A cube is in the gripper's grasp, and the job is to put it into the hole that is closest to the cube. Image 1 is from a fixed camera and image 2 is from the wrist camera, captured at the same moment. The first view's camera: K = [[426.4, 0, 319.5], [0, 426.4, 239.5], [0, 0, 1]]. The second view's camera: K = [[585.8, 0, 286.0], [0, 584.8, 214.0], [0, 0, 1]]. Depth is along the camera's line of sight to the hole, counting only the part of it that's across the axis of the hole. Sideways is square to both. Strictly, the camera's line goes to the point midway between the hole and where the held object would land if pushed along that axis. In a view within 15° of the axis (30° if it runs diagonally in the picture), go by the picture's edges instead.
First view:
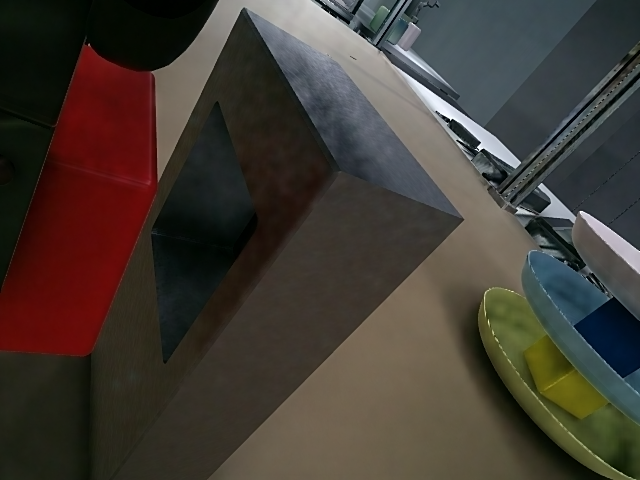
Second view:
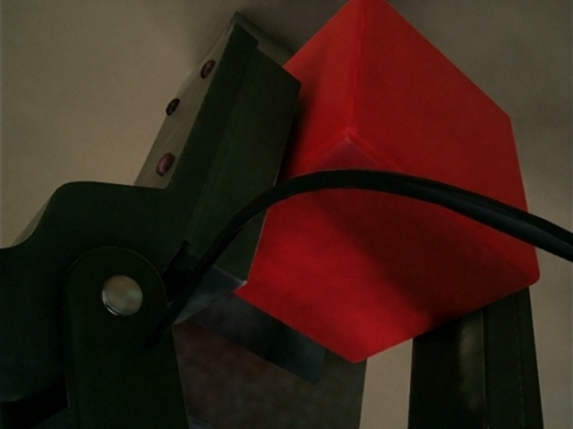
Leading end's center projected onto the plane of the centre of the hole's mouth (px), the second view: (250,266)
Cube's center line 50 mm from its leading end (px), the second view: (449,119)
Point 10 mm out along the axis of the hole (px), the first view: (153,219)

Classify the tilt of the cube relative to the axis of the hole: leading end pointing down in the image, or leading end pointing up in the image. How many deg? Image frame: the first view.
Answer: Down, 0.3°

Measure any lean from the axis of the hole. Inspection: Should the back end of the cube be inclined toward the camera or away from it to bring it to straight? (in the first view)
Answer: The back end should be inclined 4.7° toward the camera.

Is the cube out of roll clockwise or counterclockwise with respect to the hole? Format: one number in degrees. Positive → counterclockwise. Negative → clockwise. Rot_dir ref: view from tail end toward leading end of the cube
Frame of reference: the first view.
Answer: 1.6
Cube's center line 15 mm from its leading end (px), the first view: (51,191)
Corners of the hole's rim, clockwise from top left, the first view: (217,98), (259,224), (163,366), (150,230)

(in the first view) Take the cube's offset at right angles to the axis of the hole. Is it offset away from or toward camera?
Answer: Toward

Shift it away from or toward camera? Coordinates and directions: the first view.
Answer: Away

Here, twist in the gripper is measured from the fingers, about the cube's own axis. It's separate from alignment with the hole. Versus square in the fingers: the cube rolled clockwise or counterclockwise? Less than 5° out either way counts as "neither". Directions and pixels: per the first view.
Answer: neither
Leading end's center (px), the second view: (287,236)
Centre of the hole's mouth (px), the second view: (259,261)
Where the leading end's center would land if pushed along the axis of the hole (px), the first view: (196,224)
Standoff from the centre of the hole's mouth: 18 mm
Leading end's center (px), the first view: (125,208)
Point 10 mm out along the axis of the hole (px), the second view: (279,244)
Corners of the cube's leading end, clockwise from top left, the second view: (228,118), (364,216), (353,367), (176,265)
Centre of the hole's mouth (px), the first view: (191,227)

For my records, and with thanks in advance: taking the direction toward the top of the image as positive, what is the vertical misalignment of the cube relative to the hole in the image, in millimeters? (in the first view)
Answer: +1 mm

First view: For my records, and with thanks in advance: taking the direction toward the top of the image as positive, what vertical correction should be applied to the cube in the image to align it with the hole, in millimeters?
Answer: -1 mm

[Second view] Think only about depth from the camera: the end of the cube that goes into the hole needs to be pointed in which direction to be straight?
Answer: Away from the camera

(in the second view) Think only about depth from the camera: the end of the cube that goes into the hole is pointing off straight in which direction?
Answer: Toward the camera
